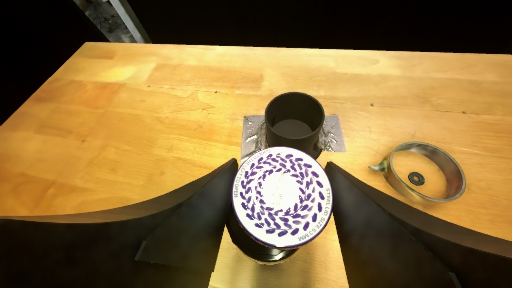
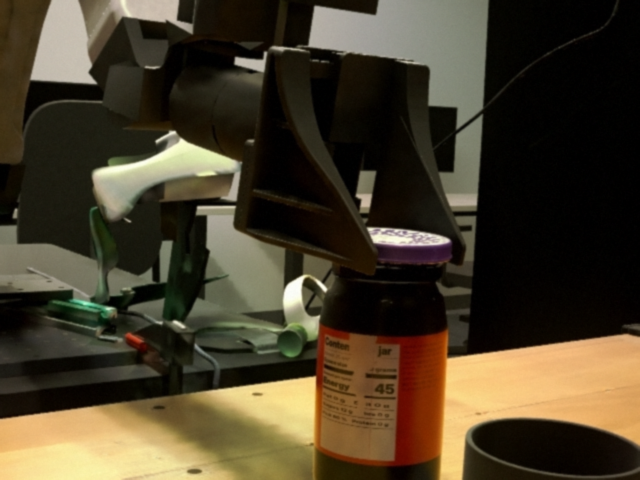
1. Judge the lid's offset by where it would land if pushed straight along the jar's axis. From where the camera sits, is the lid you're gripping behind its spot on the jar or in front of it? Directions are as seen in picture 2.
In front

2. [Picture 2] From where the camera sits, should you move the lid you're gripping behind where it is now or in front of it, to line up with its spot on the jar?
Behind

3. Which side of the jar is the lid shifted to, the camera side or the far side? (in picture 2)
The camera side, 14 mm.

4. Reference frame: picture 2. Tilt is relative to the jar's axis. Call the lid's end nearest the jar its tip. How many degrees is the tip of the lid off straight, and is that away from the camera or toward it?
2°, away from the camera
